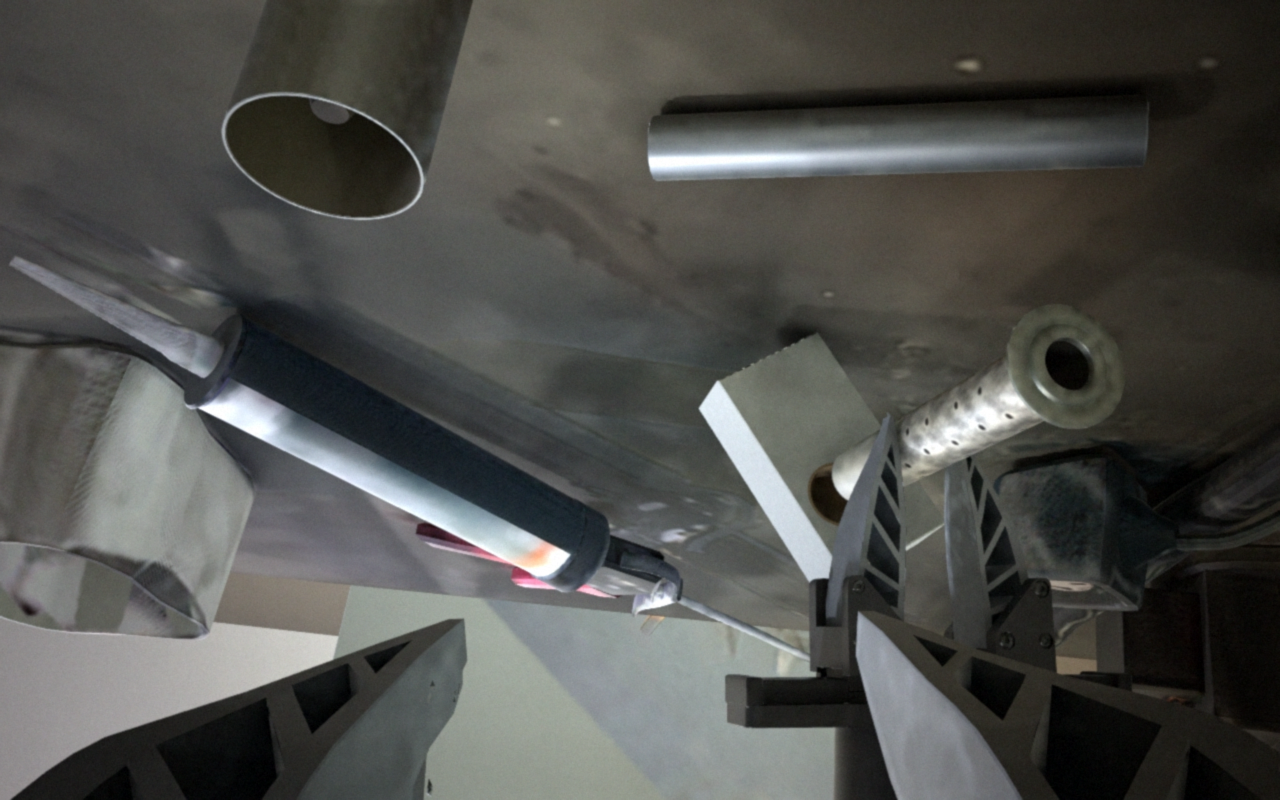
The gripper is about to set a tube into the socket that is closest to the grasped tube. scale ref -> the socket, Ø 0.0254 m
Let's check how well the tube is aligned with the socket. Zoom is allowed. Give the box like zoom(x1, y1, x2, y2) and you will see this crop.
zoom(730, 340, 970, 580)
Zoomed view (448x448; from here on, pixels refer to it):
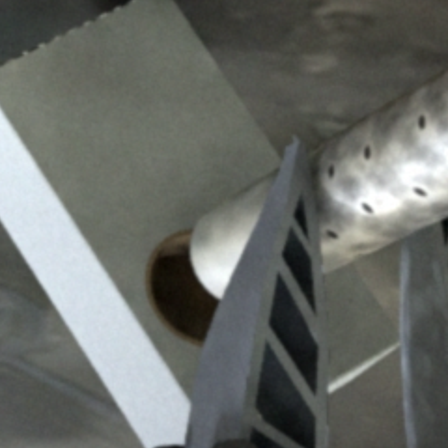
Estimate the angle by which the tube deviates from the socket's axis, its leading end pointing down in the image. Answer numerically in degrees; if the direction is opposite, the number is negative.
-8
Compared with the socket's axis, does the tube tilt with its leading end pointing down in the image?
no
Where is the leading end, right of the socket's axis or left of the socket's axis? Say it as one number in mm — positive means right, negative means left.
0.0
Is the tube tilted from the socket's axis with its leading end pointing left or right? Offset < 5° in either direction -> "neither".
neither
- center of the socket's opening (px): [204, 287]
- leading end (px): [240, 253]
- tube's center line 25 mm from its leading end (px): [289, 227]
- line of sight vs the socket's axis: 30°
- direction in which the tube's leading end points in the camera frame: [-0.24, 0.27, 0.93]
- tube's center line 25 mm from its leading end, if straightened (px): [286, 210]
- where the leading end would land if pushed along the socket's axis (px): [204, 286]
